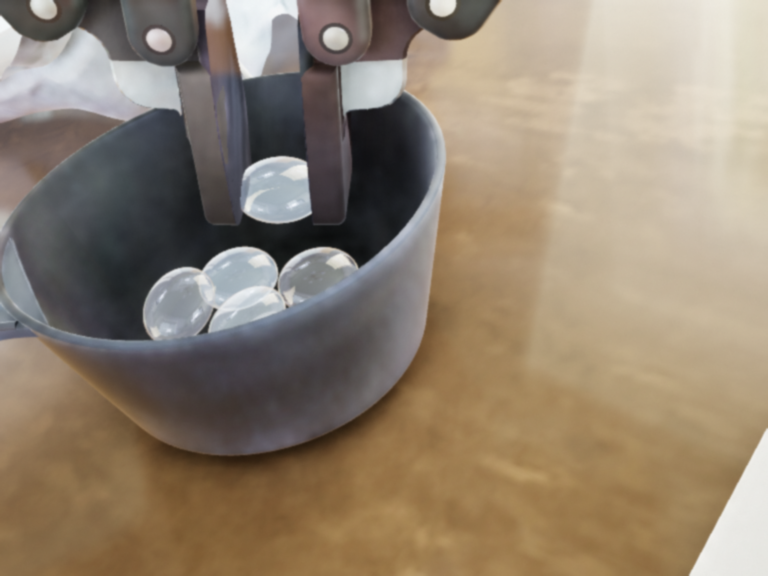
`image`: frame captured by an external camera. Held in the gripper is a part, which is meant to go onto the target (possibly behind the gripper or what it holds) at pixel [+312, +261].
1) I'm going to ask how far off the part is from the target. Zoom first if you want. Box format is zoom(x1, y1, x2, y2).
zoom(230, 130, 400, 300)
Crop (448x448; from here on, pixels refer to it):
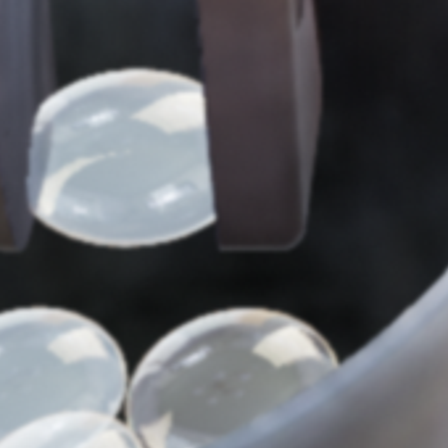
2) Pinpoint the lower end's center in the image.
(136,193)
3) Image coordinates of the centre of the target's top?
(217,345)
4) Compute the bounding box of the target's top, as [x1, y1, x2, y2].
[152, 303, 281, 389]
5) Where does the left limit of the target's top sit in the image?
(153,366)
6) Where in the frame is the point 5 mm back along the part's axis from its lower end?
(131,142)
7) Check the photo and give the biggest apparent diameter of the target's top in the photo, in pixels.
133
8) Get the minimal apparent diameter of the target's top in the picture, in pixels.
79
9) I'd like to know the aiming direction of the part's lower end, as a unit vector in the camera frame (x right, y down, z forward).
[0.02, 0.77, 0.64]
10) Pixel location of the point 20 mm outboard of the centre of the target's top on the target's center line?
(158,156)
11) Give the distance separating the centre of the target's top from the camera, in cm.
21.1 cm
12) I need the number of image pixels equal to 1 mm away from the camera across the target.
7.0
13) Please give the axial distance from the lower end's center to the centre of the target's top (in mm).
17.3
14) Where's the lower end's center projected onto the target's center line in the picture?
(166,183)
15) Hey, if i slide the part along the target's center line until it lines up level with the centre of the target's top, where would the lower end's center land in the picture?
(189,356)
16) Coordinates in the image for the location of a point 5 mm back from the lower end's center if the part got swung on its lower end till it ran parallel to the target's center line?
(120,143)
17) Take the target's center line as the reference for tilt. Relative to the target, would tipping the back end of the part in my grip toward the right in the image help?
No
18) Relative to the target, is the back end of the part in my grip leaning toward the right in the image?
Yes
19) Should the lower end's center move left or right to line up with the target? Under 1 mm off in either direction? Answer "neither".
Right
